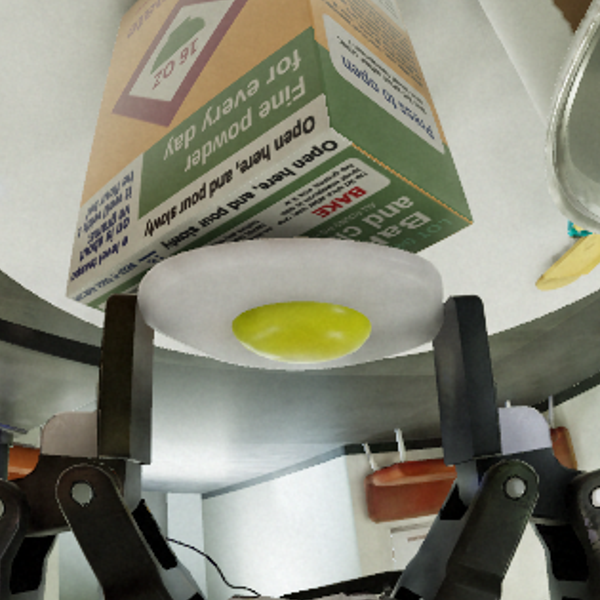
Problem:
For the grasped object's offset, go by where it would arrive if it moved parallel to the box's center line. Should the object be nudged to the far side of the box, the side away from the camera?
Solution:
No

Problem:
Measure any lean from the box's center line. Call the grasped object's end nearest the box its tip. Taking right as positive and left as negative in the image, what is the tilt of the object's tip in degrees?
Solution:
4°

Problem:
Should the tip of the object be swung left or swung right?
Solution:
It should be swung left.

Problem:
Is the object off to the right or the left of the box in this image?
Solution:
The right

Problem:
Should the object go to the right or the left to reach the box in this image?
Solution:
The left
